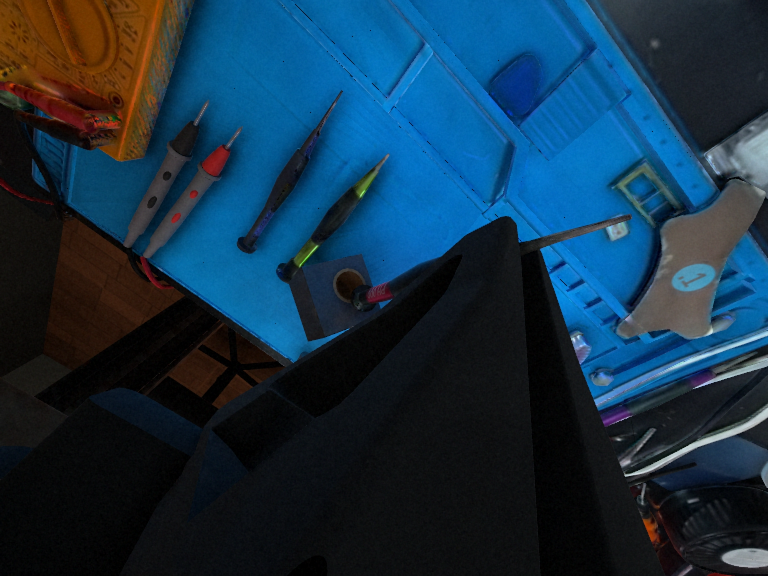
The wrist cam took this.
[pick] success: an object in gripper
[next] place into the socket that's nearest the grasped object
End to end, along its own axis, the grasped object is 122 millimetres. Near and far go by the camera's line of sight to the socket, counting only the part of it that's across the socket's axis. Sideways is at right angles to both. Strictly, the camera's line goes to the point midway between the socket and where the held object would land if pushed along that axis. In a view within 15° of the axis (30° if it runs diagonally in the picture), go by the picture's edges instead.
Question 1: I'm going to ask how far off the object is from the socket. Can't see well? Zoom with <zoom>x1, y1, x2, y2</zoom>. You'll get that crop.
<zoom>300, 240, 420, 360</zoom>
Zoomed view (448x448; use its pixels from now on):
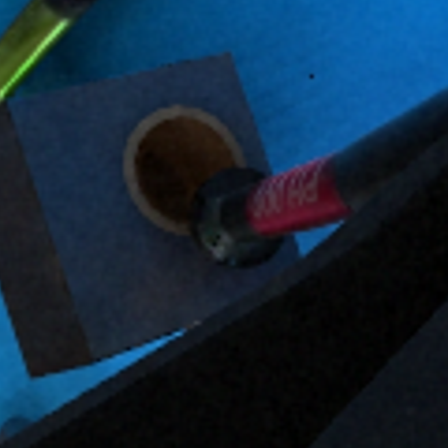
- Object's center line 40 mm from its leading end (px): [359, 181]
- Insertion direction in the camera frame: [-0.47, 0.22, 0.85]
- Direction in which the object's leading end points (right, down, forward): [-0.44, 0.15, 0.89]
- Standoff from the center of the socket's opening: 3.6 mm
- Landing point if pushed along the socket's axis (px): [221, 224]
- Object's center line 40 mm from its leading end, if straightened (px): [371, 155]

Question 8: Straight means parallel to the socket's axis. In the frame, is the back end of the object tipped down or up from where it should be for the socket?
down

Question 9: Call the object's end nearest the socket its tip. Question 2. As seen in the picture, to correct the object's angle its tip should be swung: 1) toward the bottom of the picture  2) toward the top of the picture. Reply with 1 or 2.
1

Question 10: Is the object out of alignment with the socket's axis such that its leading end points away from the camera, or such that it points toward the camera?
Away

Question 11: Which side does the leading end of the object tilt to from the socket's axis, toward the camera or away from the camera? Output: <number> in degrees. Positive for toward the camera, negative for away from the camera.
-5
